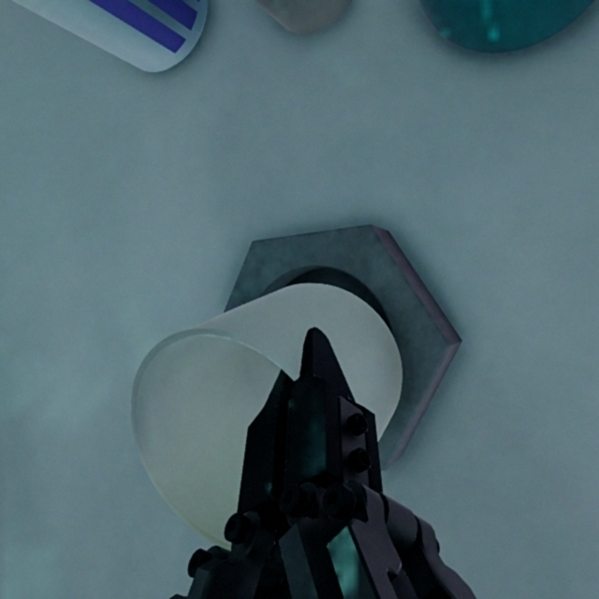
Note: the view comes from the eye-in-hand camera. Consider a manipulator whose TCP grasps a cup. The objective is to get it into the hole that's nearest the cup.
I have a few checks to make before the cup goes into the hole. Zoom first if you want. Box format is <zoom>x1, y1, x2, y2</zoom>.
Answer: <zoom>160, 240, 490, 570</zoom>
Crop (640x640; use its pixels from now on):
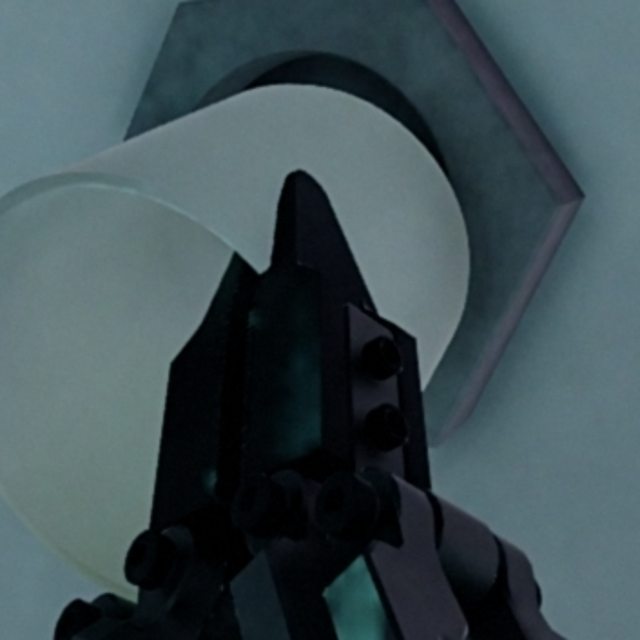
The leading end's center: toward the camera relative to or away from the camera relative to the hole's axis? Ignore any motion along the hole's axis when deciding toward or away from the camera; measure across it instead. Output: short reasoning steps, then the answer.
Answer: Leading end at [313, 239], hole at [298, 210]
Gap along the axis ≈ 9.7 mm
Pushed straight in, it lands at [330, 234]
Its miss has a component of 26.2 px toward the camera
Scale that way ≈ 3.67 px/mm
Offset = 26.2 / 3.67 = 7.1 mm
Final answer: Toward
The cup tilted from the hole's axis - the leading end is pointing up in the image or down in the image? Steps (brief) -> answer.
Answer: Leading end at [313, 239]
50 mm back along its center line: [206, 334]
If it were straight, that would be at [198, 270]
The difference has a component of 64.9 px down in the image
At about 5.38 px/mm, that's 64.9 / 5.38 = 12.1 mm
Its back end leans asin(12.1 / 50) = 14° that way, so its leading end points up in the image
Final answer: Up
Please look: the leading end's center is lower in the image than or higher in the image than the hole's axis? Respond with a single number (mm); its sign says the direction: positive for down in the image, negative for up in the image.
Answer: 7.5
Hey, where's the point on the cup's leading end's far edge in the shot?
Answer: [187, 265]
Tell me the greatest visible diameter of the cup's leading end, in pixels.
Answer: 322
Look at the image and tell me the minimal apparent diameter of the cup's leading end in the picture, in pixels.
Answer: 269
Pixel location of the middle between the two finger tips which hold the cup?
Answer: [293, 175]
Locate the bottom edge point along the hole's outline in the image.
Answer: [335, 370]
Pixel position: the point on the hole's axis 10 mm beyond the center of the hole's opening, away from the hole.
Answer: [279, 214]
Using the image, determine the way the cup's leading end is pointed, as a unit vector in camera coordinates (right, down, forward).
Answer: [0.44, -0.25, 0.86]
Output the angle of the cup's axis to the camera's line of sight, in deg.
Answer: 33
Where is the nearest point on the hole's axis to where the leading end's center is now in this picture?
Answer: [279, 214]
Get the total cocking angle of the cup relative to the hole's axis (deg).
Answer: 14
